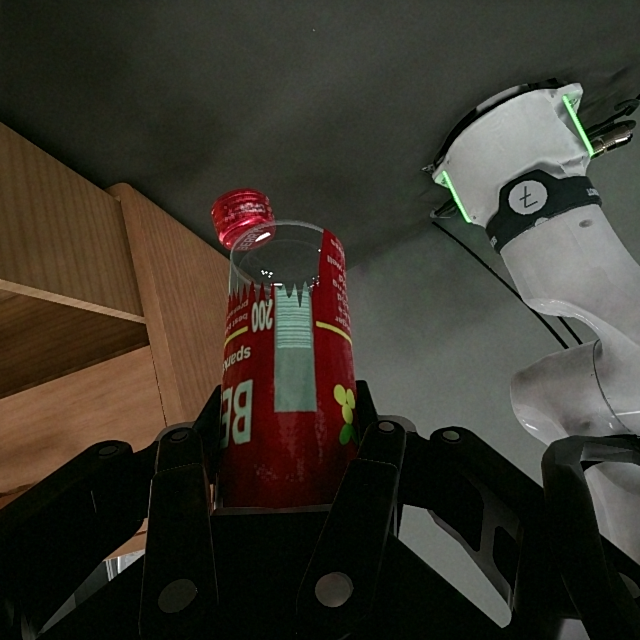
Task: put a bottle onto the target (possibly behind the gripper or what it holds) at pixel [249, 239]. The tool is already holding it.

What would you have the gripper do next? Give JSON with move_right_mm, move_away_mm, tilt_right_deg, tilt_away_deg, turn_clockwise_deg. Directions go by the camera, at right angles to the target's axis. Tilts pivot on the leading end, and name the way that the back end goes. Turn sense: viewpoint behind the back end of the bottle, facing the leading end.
{"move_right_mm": -15.2, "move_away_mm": -5.6, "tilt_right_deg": 14, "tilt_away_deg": 17, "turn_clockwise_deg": 0}
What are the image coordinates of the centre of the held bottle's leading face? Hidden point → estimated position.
(287, 254)
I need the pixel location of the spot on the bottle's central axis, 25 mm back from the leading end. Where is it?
(288, 297)
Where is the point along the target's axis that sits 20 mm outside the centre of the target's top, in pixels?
(261, 278)
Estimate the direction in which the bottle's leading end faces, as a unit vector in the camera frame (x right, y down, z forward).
[-0.05, -0.87, 0.49]
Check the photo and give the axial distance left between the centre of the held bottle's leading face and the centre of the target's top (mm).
10
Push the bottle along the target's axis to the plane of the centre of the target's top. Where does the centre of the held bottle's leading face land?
(281, 236)
